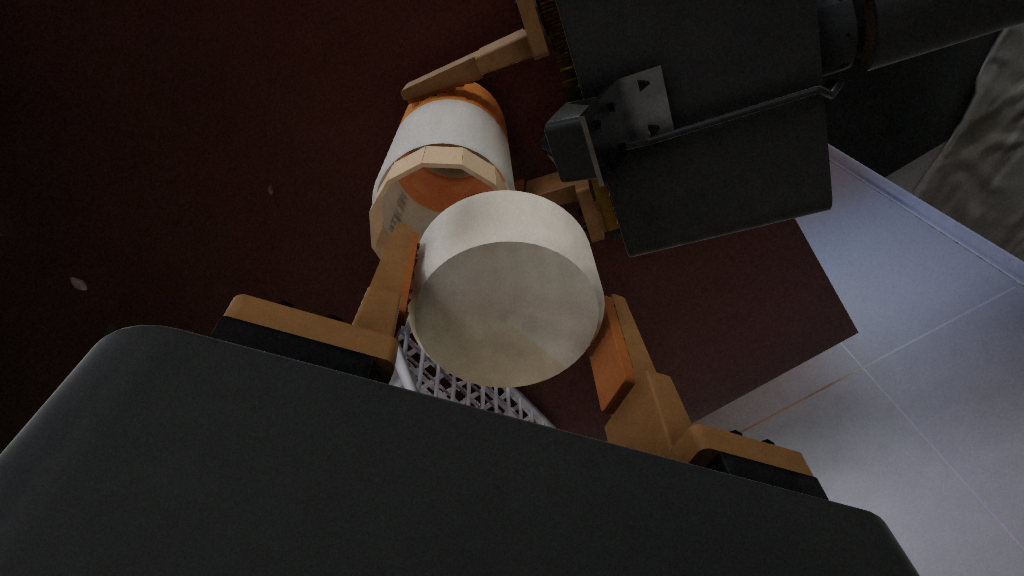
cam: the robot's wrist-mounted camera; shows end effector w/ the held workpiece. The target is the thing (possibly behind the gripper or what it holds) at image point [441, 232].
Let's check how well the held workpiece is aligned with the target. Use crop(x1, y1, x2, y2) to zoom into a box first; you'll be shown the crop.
crop(150, 0, 660, 510)
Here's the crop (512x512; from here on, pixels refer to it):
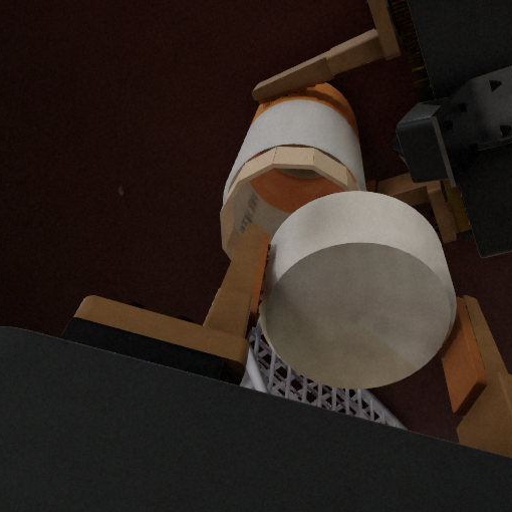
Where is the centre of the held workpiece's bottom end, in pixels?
(355, 272)
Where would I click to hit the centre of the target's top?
(293, 232)
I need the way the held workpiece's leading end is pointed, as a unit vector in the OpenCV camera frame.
[-0.04, -0.57, 0.82]
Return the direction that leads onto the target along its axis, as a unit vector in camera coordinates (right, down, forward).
[-0.04, -0.50, 0.86]
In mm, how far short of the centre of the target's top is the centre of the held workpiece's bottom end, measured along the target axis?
28.3 mm
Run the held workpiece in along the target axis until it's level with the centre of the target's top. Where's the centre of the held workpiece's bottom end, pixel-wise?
(352, 231)
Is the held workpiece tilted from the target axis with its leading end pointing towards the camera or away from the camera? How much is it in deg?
towards, 5.0 degrees
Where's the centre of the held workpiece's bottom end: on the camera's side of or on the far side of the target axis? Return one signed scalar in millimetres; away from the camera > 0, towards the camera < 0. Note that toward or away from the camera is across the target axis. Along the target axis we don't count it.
-1.4
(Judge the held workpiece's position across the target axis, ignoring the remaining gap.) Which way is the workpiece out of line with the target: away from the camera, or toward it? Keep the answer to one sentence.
It is out of line toward the camera.
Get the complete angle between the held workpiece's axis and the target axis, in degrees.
5.0 degrees
